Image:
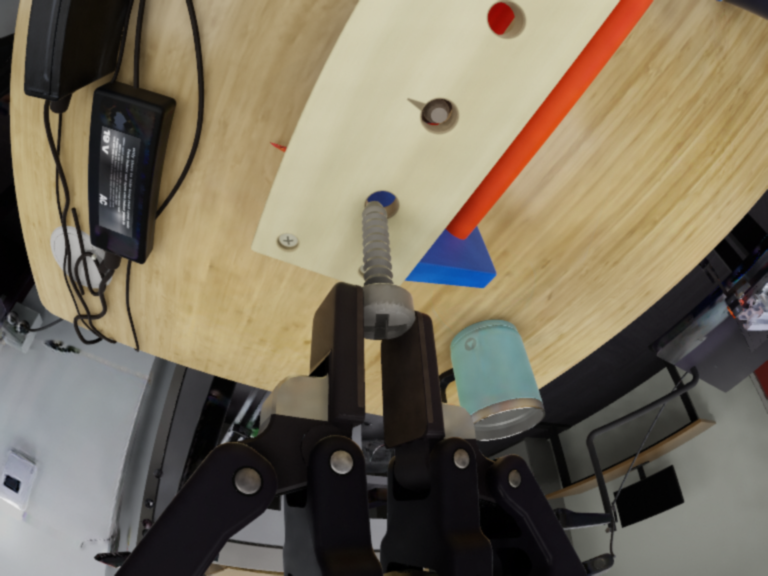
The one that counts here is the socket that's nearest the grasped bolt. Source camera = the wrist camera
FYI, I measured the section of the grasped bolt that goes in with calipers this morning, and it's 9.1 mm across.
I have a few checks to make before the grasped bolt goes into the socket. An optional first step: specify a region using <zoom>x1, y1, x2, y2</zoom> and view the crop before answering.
<zoom>320, 150, 430, 260</zoom>
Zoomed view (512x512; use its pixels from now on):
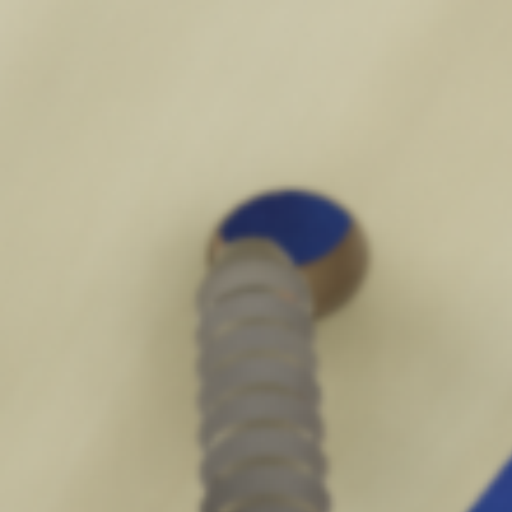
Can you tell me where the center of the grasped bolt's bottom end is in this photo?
(251, 263)
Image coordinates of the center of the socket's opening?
(288, 259)
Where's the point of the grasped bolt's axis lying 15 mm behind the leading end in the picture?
(259, 400)
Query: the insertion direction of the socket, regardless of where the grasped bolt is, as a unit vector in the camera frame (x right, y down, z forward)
[-0.05, -0.71, 0.70]
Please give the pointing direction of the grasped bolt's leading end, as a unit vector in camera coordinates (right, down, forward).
[-0.06, -0.82, 0.57]
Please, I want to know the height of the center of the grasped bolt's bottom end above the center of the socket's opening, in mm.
2.8 mm
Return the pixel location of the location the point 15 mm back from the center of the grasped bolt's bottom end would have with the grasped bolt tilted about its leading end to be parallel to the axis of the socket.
(256, 374)
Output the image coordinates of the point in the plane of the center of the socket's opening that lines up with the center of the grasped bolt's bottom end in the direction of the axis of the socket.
(250, 244)
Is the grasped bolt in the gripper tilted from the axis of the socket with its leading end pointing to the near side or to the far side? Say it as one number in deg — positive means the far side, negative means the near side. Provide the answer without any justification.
-10
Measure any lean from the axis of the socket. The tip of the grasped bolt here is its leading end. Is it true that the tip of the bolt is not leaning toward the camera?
No
